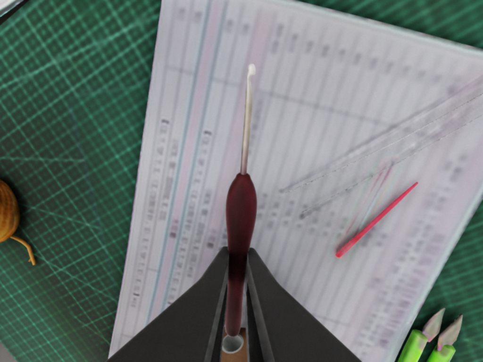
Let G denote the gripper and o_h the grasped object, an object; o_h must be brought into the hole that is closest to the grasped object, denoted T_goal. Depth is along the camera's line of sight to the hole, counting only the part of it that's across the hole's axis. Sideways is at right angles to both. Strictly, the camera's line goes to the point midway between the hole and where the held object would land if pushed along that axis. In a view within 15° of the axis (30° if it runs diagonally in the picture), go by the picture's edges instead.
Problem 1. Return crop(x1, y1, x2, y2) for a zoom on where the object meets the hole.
crop(180, 262, 280, 362)
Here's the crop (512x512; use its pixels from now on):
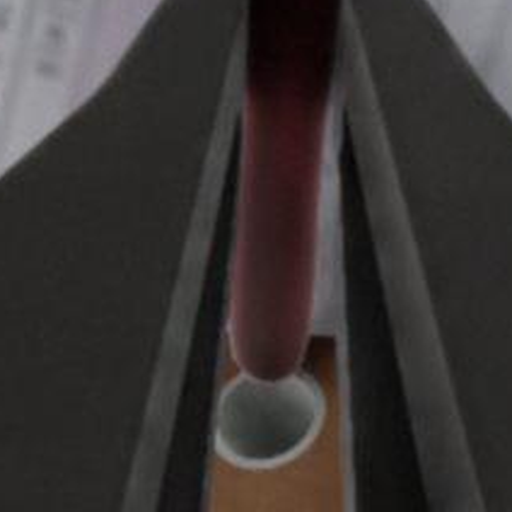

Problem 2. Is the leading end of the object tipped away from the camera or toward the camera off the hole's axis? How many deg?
Away, 11 degrees

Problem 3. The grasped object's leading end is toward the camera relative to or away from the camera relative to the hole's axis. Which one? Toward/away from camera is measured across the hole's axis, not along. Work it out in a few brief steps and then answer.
Leading end at (267, 363), hole at (266, 414)
Gap along the axis ≈ 0.9 mm
Pushed straight in, it lands at (269, 368)
Its miss has a component of 35.6 px away from the camera
Scale that way ≈ 8.84 px/mm
Offset = 35.6 / 8.84 = 4.0 mm
So: Away
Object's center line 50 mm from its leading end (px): (290, 45)
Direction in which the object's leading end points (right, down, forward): [-0.06, 0.86, 0.50]
